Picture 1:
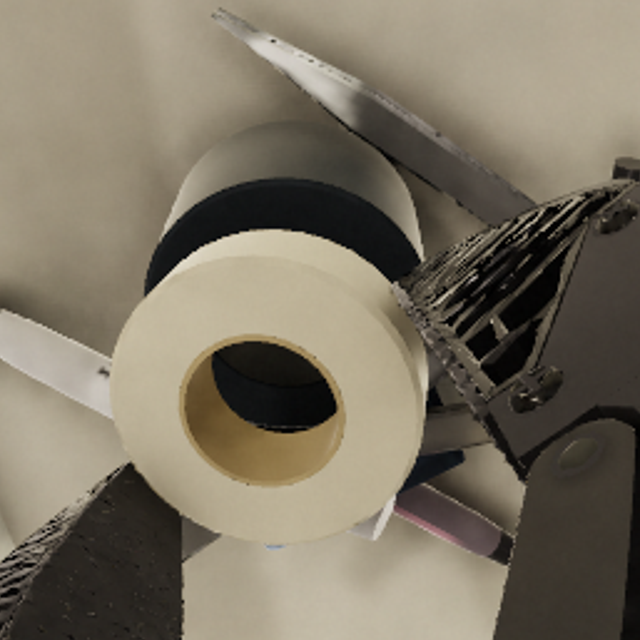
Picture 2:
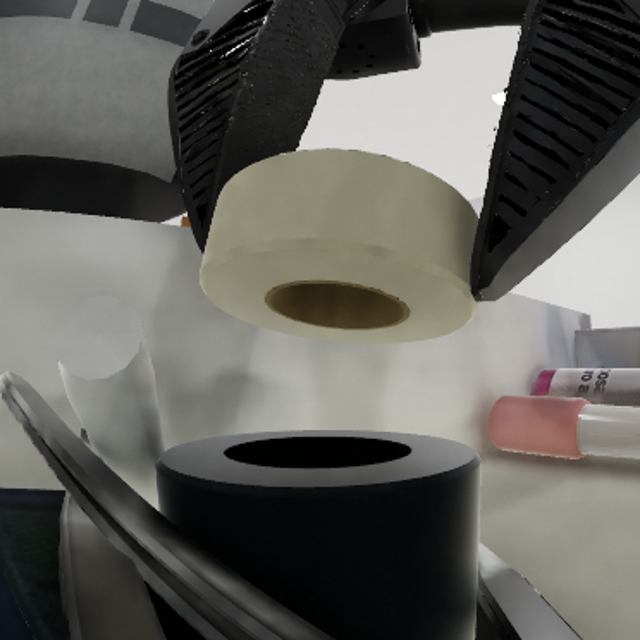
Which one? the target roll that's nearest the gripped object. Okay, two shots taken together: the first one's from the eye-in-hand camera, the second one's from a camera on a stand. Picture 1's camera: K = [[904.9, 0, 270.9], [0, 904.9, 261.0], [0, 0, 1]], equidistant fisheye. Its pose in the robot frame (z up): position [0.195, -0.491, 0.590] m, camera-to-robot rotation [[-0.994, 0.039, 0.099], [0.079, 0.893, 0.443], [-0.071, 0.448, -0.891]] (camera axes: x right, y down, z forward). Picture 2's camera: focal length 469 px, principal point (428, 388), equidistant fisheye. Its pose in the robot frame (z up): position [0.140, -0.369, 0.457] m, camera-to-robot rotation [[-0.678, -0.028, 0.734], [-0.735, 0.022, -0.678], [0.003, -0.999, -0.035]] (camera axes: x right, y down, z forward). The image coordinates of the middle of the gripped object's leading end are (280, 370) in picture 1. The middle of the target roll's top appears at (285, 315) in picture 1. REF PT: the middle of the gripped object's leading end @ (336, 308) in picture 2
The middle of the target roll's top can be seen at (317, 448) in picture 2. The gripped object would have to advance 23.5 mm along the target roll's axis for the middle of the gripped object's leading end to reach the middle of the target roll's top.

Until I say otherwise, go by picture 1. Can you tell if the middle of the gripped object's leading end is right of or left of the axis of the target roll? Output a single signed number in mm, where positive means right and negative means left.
+0.2

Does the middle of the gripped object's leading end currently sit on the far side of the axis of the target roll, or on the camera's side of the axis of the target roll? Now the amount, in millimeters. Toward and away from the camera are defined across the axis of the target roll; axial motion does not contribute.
3.5 mm to the camera's side

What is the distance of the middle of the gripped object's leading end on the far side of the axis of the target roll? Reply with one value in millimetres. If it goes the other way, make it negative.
-3.5

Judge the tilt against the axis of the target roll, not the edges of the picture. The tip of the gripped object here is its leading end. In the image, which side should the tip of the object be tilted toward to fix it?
Left

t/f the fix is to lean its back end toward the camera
false

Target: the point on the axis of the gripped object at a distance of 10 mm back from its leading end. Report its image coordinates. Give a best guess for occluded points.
(268, 396)

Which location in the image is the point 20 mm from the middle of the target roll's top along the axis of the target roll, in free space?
(278, 375)

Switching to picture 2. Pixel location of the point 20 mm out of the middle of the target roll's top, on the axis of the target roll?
(316, 328)

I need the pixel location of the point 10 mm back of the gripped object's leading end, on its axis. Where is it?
(343, 255)

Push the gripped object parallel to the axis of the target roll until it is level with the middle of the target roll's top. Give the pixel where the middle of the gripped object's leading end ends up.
(336, 447)

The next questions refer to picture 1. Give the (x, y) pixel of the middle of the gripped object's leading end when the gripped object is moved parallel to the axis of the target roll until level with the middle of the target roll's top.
(288, 299)
